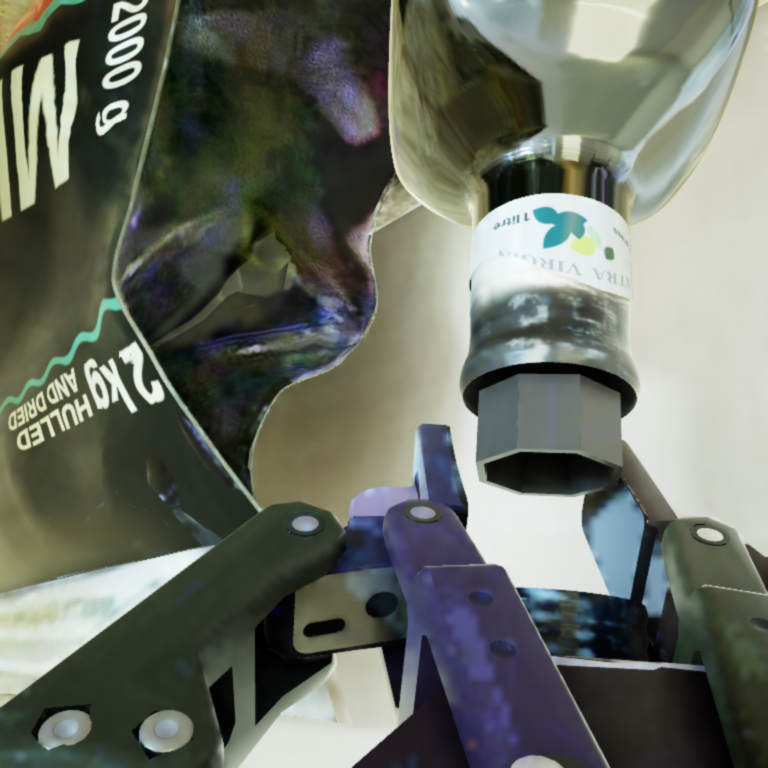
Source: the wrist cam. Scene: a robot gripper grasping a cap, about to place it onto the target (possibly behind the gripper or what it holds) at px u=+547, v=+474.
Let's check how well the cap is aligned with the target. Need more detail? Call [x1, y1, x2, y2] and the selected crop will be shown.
[380, 390, 730, 740]
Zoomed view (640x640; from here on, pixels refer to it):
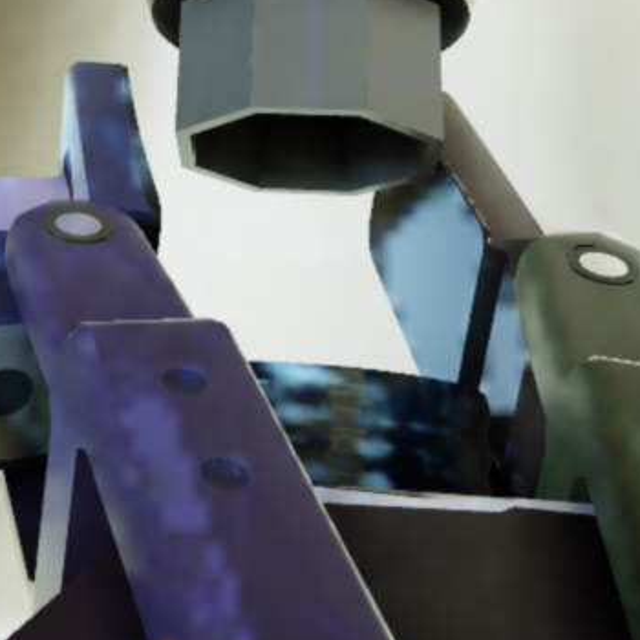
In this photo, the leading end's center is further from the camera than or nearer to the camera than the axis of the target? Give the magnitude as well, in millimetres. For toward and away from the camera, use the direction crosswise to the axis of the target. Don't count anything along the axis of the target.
Further, 1 mm
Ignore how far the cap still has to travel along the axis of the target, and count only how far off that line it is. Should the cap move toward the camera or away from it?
toward
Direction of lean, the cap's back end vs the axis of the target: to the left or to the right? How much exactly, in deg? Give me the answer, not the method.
Left, 0.4 degrees
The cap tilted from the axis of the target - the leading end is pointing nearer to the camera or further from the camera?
Nearer
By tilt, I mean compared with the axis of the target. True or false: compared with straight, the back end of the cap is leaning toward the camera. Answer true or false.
false
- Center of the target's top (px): (305,155)
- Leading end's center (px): (305,387)
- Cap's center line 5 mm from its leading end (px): (304,443)
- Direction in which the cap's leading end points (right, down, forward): [0.09, -0.93, 0.36]
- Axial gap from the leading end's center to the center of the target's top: 22 mm
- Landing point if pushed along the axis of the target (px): (307,158)
